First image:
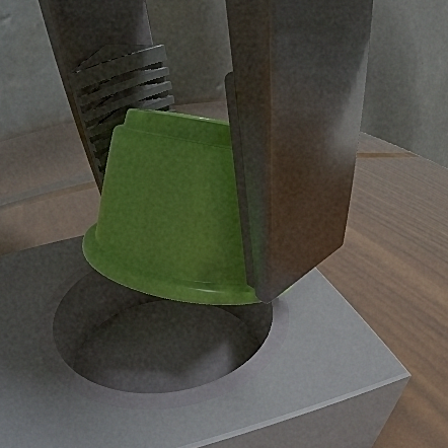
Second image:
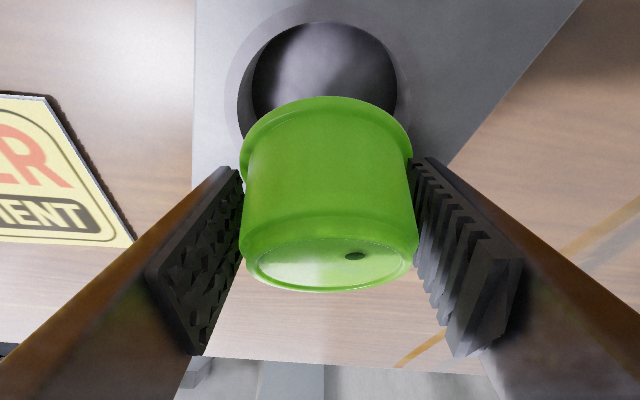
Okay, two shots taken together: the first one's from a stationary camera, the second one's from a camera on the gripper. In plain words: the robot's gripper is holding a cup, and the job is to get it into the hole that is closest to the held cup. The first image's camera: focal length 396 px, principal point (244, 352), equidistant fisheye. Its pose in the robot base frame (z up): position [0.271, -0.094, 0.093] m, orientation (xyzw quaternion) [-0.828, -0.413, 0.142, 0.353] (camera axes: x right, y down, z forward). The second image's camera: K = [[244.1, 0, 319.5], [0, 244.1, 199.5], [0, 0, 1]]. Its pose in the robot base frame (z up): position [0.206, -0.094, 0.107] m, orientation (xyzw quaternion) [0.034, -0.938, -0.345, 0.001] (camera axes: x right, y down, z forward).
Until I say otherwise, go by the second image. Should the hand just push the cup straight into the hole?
Not yet. Swing the cup's tail end 15° toward the camera, pivoting on its leading end. Shift the cup 9.6 mm toward the camera. Then slide it straight in.
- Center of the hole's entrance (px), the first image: (161, 305)
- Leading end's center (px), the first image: (190, 254)
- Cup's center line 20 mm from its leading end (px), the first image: (206, 170)
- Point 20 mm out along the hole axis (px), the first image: (154, 230)
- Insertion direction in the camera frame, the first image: [-0.06, 0.70, 0.71]
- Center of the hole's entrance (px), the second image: (323, 126)
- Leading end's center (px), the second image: (325, 170)
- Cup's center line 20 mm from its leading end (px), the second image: (327, 228)
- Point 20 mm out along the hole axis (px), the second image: (322, 159)
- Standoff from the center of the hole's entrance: 10.2 mm
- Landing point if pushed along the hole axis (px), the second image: (325, 153)
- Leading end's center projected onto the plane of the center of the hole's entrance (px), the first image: (191, 288)
